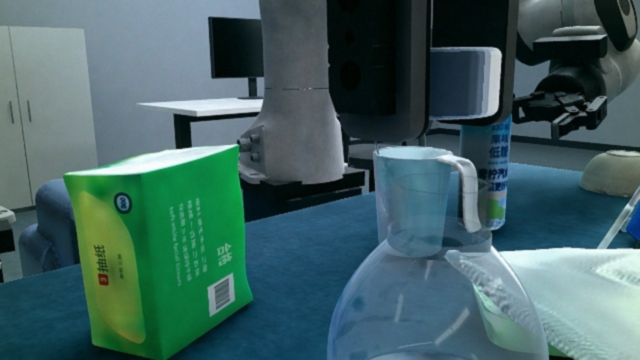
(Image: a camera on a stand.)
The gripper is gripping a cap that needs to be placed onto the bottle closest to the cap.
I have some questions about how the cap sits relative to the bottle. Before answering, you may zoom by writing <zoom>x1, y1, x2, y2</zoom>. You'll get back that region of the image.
<zoom>340, 0, 560, 220</zoom>
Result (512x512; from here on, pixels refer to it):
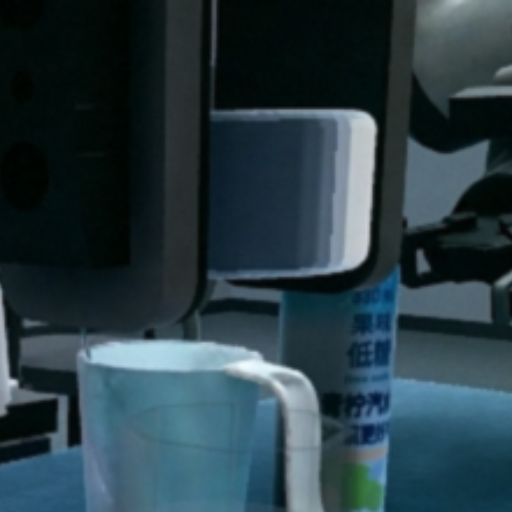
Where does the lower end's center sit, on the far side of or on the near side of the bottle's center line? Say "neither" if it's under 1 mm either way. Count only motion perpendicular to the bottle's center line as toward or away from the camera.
Far side
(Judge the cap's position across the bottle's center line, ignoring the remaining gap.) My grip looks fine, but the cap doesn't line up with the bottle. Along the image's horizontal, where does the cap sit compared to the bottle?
To the left of it.
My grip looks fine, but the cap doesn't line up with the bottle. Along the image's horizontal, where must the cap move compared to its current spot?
To the right of it.
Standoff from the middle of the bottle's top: 16.8 mm
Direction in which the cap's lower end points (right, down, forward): [0.01, 0.98, 0.22]
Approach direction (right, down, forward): [0.01, 0.98, 0.22]
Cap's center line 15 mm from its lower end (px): (224, 123)
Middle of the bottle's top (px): (234, 424)
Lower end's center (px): (219, 264)
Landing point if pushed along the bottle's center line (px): (214, 415)
